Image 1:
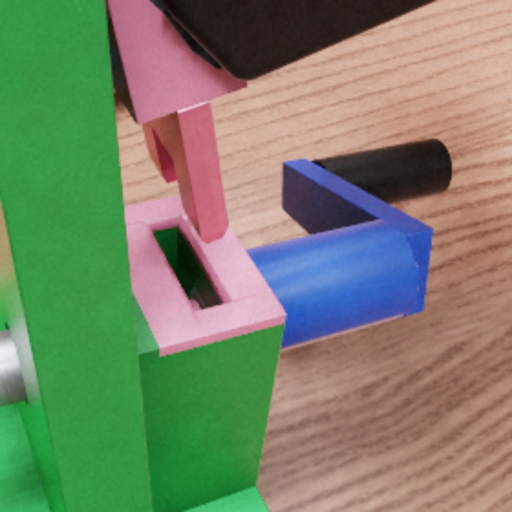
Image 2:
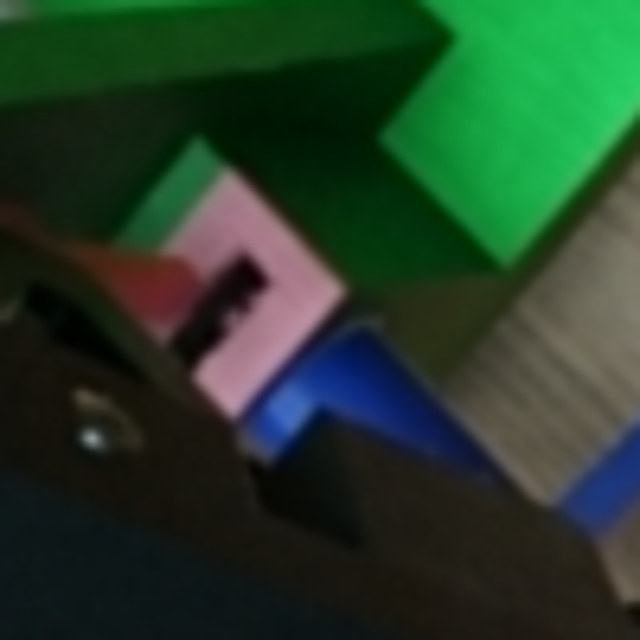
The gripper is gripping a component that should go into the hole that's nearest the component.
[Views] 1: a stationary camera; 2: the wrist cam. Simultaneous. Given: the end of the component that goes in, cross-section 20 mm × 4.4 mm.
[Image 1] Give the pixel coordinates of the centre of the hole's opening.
(185, 259)
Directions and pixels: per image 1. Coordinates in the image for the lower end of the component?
(189, 201)
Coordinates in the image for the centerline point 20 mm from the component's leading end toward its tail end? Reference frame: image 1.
(166, 84)
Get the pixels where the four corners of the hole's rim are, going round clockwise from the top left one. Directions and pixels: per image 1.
(146, 222), (179, 216), (228, 299), (193, 308)
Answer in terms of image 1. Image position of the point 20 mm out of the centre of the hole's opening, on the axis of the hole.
(189, 150)
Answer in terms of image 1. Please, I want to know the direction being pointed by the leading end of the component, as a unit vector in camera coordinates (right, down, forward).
[0.06, 0.60, 0.80]
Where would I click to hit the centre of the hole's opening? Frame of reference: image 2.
(200, 329)
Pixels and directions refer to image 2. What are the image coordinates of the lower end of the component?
(154, 336)
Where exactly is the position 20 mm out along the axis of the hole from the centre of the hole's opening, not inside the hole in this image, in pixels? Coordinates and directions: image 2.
(104, 341)
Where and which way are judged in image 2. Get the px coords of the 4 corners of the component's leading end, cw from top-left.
(195, 260), (214, 284), (113, 410), (97, 386)
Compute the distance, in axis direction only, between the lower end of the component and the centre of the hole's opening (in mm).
10.9
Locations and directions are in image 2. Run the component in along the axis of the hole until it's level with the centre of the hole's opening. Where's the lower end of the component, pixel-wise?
(204, 330)
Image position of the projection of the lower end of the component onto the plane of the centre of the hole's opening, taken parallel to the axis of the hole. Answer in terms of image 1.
(187, 257)
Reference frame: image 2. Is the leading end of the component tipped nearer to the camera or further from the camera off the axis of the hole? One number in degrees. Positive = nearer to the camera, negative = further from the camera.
+9
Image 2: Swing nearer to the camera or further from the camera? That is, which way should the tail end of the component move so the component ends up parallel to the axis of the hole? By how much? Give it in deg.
9° nearer
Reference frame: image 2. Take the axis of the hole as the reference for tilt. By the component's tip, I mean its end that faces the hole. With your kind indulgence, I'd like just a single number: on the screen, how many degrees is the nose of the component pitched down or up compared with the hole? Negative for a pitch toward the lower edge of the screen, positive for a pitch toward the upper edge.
-8°
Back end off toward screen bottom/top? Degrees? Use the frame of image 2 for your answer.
Toward screen top, 8°
